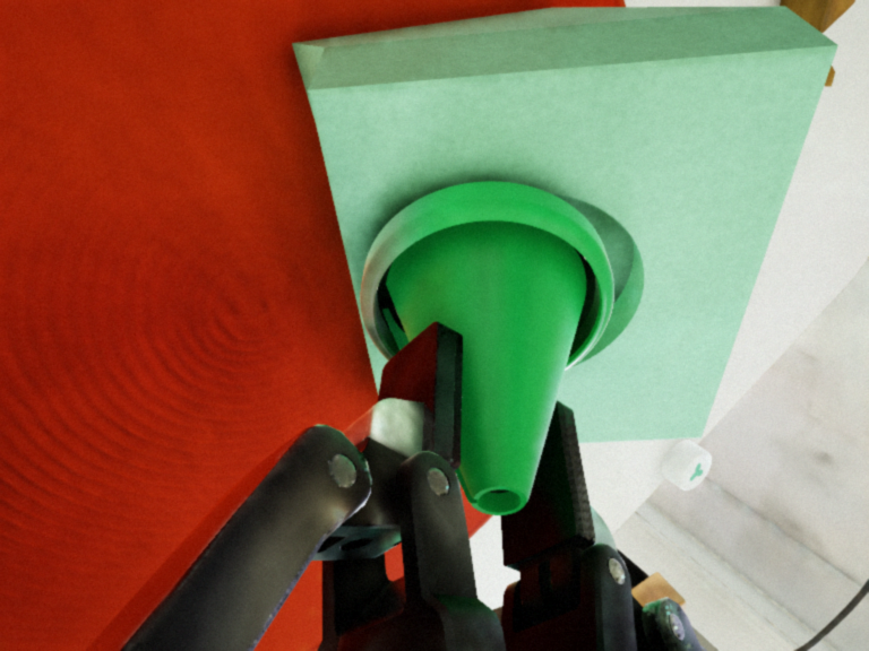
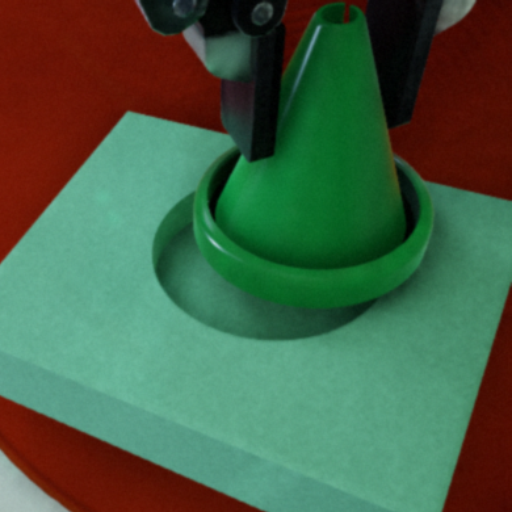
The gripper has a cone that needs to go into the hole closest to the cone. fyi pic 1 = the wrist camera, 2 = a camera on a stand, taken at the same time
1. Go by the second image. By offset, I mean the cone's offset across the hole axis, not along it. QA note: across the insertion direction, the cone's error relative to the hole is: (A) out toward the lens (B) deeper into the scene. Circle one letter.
B
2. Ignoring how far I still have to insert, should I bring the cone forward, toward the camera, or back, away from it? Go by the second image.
I should bring it forward.
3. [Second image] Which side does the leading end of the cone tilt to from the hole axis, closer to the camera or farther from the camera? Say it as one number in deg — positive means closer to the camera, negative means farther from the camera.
0
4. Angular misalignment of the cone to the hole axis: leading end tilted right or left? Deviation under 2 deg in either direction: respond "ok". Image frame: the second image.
ok
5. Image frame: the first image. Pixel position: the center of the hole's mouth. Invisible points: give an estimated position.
(520, 298)
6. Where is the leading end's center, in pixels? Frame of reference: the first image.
(484, 288)
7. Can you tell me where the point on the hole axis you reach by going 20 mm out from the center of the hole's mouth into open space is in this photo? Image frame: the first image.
(527, 345)
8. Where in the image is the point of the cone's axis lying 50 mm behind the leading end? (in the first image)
(494, 427)
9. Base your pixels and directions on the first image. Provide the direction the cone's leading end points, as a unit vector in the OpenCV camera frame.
[0.02, -0.68, 0.73]
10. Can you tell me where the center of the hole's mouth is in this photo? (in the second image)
(268, 248)
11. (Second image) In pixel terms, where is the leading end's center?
(307, 224)
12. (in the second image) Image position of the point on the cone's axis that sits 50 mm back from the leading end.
(328, 83)
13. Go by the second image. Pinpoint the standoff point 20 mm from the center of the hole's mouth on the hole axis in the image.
(272, 200)
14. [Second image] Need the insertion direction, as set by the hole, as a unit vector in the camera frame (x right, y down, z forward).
[0.12, 0.64, 0.76]
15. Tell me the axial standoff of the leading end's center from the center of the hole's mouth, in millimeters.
4.3 mm
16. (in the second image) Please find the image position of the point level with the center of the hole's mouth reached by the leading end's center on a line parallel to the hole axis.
(305, 233)
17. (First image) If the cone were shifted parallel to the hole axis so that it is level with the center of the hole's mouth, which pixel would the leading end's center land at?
(483, 279)
